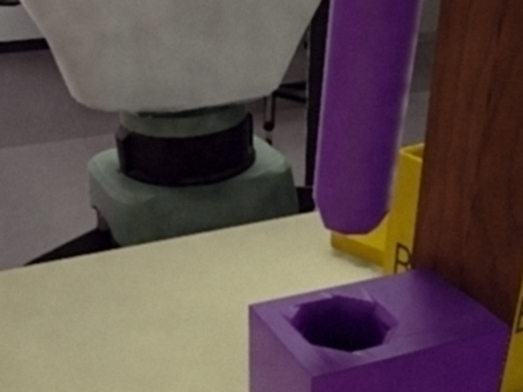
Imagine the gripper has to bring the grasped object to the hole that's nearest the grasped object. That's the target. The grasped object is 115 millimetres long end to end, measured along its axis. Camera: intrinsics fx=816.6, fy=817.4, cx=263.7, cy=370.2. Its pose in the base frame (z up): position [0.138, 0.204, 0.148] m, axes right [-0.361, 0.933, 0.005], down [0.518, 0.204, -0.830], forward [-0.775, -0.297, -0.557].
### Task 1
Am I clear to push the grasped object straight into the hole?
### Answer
Not yet. Tilt the grasped object's rear end 3 degrees to the left, pivoting on its leading end. Then push it straight in.

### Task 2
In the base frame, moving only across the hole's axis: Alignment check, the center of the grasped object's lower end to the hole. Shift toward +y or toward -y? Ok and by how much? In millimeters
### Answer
0 mm

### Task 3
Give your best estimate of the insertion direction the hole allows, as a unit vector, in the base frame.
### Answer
[0.00, 0.00, -1.00]

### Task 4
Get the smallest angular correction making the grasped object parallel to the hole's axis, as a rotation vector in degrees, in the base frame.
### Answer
[3, 0, 0]

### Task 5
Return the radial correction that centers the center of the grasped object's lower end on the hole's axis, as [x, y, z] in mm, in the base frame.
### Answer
[-0.6, 0.1, 0.0]
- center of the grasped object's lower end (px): (349, 225)
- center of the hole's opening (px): (344, 322)
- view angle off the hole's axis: 60 degrees
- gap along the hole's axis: 14 mm
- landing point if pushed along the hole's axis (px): (342, 324)
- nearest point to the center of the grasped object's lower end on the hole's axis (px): (351, 223)
